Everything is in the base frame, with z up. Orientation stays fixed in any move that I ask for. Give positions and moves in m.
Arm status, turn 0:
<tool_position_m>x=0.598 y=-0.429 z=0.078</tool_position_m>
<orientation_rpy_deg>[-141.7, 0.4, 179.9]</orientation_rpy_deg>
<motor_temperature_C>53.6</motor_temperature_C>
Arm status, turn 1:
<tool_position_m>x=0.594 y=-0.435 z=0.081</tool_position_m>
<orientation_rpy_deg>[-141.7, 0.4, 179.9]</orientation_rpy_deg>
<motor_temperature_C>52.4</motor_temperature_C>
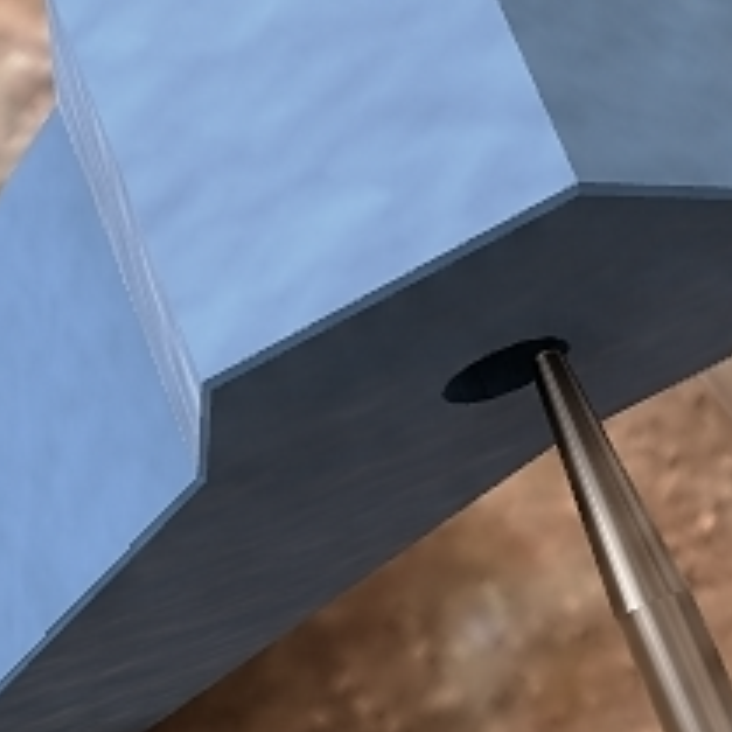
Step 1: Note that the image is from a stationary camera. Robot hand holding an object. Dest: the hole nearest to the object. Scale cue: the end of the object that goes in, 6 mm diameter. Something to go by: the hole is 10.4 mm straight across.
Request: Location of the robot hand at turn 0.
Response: x=0.598 y=-0.429 z=0.078

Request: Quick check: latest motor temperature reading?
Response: 52.4 C
